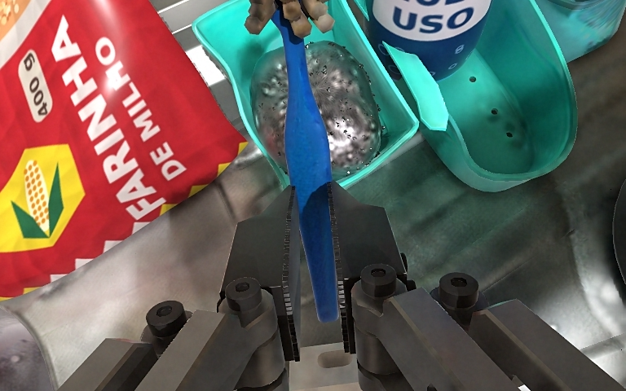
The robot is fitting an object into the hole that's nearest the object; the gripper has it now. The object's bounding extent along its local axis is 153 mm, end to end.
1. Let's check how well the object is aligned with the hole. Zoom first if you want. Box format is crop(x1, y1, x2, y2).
crop(210, 191, 410, 391)
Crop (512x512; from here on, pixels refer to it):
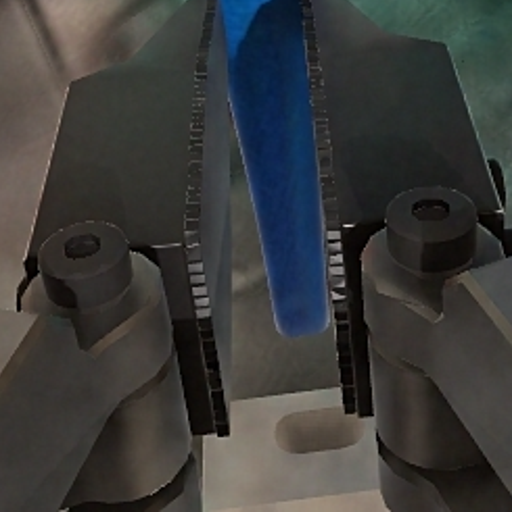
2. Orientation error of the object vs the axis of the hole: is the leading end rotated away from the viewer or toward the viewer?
away
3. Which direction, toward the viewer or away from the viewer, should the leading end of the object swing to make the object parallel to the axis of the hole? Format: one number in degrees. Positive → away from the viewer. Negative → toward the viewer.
-27.3
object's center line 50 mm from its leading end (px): (276, 133)
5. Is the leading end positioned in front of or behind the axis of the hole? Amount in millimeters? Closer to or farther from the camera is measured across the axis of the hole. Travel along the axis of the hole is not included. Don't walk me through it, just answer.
in front, 0.7 mm
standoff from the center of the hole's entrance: 21.0 mm
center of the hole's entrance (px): (319, 429)
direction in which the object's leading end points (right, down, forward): [0.10, 0.71, 0.69]
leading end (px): (303, 325)
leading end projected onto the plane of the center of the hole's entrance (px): (317, 432)
